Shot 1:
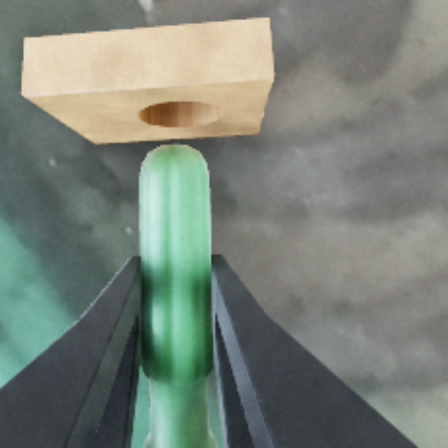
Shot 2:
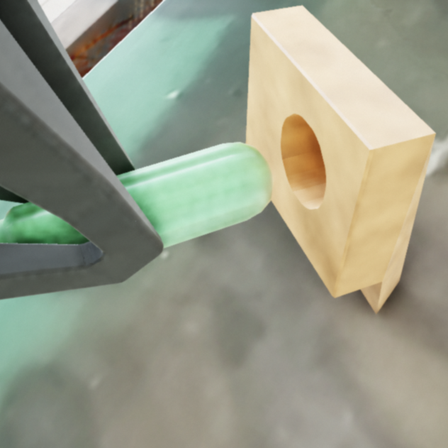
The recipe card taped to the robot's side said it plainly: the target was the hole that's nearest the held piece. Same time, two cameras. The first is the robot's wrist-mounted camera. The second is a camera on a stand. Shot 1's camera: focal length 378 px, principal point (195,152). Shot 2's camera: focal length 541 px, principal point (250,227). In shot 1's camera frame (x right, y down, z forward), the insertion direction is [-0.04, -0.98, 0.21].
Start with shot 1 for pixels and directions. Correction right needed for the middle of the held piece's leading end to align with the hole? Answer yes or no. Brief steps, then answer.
Leading end at (174,144), hole at (180,115)
Gap along the axis ≈ 7.7 mm
Pushed straight in, it lands at (173,118)
Its miss has a component of 7.2 px left
Scale that way ≈ 3.52 px/mm
Offset = 7.2 / 3.52 = 2.0 mm
So: yes

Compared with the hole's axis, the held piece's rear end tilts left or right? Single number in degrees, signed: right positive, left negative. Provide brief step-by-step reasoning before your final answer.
Leading end at (174,144)
50 mm back along its center line: (177,329)
If it were straight, that would be at (179,335)
The difference has a component of 1.9 px left
At about 3.82 px/mm, that's 1.9 / 3.82 = 0.5 mm
Its rear end leans asin(0.5 / 50) = 1° that way, so its leading end points right
So: -1

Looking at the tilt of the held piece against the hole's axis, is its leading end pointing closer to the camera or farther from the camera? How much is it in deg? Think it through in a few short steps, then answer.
Leading end at (174,144)
50 mm back along its center line: (177,329)
If it were straight, that would be at (179,335)
The difference has a component of 5.0 px farther from the camera
At about 0.95 px/mm, that's 5.0 / 0.95 = 5.3 mm
Its rear end leans asin(5.3 / 50) = 6° that way, so its leading end points closer to the camera
So: 6° closer

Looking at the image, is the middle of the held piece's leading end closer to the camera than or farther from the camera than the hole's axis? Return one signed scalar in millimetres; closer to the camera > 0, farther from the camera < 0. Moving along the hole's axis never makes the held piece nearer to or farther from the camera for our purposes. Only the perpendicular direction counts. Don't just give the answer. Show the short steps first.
Shot 1: leading end at (174,144), hole at (180,115)
Shot 2: leading end at (268,171), hole at (301,162)
Let g be the gap along the axis, d the offset away from shot 1's camera, and s the offset to the right in shot 1
s ≈ -2.0 mm
In shot 1 it looks 8.2 mm out along the axis: 0.95 g + 0.31 d = 8.2
In shot 2 it looks 0.1 mm across the axis (down is positive): 0.62 d + 0.79 s = 0.1
Solving: g = 7.7 mm, d = 2.7 mm
So: -2.7
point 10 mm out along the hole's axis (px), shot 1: (181,150)
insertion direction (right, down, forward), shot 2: [0.92, -0.26, 0.30]
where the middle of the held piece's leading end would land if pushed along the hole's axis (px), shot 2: (296,164)

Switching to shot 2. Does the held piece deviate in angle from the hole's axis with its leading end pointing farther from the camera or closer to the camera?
closer

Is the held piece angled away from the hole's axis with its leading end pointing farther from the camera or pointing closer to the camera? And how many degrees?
5° closer
